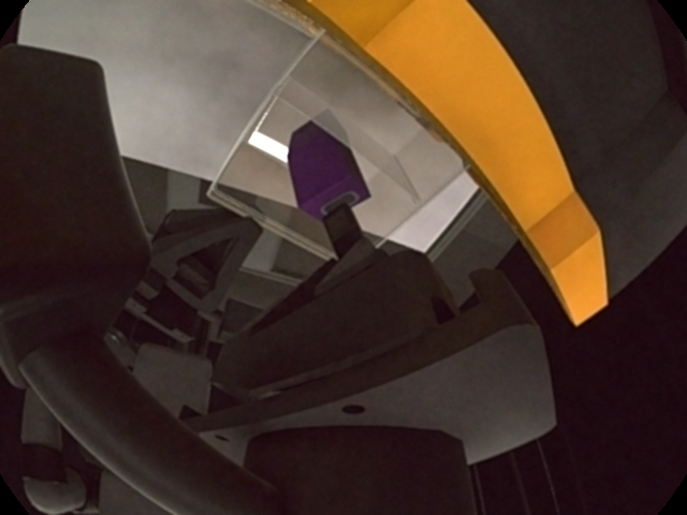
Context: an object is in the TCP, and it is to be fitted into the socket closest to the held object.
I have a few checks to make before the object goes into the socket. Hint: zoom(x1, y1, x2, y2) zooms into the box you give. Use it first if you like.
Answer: zoom(280, 160, 390, 270)
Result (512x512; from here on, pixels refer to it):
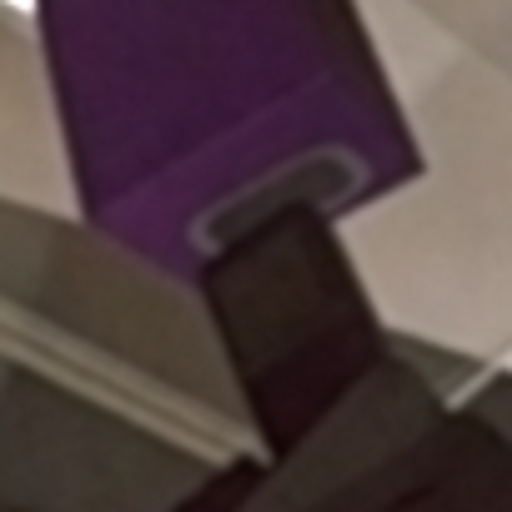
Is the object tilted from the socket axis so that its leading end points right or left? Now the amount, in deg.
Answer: left, 5 degrees
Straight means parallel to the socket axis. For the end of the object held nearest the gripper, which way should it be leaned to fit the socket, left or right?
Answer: left
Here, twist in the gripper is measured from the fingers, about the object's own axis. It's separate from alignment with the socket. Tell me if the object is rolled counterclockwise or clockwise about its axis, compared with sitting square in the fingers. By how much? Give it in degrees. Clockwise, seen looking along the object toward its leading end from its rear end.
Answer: 0 degrees
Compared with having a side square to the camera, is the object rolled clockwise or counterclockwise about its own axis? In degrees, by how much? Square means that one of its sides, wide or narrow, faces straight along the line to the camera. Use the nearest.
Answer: counterclockwise, 20 degrees
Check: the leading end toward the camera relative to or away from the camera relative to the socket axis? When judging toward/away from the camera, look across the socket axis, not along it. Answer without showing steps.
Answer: toward
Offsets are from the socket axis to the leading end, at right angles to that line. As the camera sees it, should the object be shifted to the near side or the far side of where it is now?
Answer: the far side
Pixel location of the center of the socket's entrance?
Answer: [279, 204]
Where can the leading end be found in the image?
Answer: [258, 241]
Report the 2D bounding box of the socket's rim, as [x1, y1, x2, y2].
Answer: [203, 156, 353, 249]
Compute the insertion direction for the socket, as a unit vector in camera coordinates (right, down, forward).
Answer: [-0.27, -0.87, 0.40]
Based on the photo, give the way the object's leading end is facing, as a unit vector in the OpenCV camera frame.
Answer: [-0.35, -0.84, 0.41]
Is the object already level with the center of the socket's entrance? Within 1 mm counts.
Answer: no
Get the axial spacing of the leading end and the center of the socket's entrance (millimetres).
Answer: 5.8 mm
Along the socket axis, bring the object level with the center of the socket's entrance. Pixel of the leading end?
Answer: [246, 204]
